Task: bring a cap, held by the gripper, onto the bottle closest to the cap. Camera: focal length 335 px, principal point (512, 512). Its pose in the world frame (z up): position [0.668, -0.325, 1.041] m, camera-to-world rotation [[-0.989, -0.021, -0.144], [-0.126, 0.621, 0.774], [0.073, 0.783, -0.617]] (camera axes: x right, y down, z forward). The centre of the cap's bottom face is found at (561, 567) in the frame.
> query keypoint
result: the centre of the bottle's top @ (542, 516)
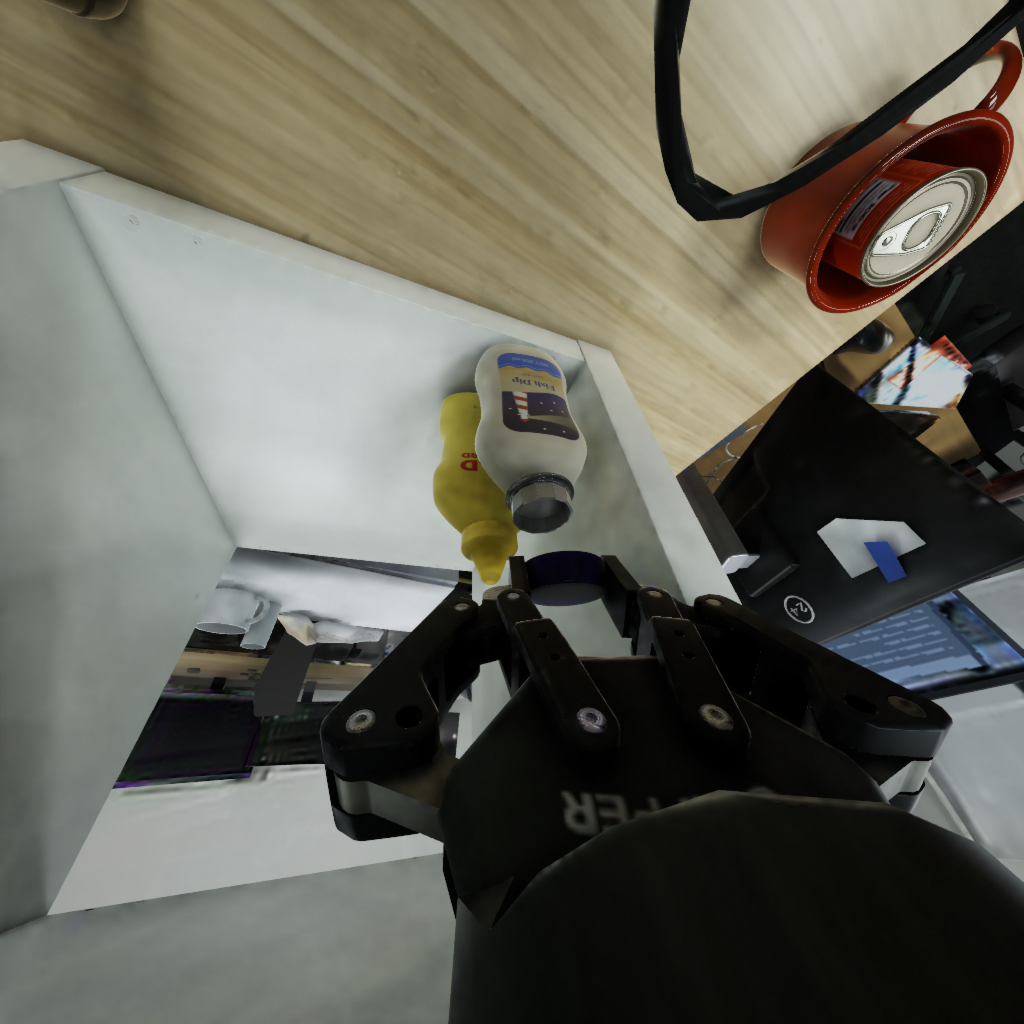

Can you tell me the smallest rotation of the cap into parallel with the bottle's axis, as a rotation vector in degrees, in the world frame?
[8, -2, 0]
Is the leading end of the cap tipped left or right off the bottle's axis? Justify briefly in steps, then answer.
Leading end at (561, 567)
10 mm back along its center line: (564, 587)
If it were straight, that would be at (565, 585)
The difference has a component of 1.5 px left
At about 2.12 px/mm, that's 1.5 / 2.12 = 0.7 mm
Its tail end leans asin(0.7 / 10) = 4° that way, so its leading end points right
Answer: right
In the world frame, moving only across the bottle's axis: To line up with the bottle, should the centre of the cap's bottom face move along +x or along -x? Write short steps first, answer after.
Move right ≈ -5.4 mm, along [-0.95, -0.31, 0.00]
Move farther from the camera ≈ 2.6 mm, along [-0.31, 0.95, 0.00]
x: -5.4 × -0.95 + 2.6 × -0.31 = 4.3 mm
Answer: +x
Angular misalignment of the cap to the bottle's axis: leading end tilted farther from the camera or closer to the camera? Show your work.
If it were straight, the cap would be seen about 62° from end-on
It's seen about 69° from end-on
Its tail end leans 69 - 62 = 7° farther from the camera, so its leading end points closer to the camera
Answer: closer
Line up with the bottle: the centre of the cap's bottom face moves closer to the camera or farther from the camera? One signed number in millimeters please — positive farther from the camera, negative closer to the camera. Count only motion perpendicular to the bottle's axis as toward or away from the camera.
+2.6
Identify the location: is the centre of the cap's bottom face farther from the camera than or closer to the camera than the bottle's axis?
closer
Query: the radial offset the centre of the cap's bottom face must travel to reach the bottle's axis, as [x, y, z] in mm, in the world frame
[4.3, 4.2, 0.0]
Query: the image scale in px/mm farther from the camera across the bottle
1.1
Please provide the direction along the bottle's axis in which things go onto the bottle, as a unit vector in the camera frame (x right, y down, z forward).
[-0.07, -0.78, 0.62]
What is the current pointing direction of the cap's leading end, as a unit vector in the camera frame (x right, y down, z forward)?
[-0.02, -0.86, 0.51]
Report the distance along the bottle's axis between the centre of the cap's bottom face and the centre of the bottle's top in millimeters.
34.4 mm
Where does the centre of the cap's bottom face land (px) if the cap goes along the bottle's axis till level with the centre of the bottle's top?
(551, 512)
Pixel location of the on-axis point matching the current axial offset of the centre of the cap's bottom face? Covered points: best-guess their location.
(551, 571)
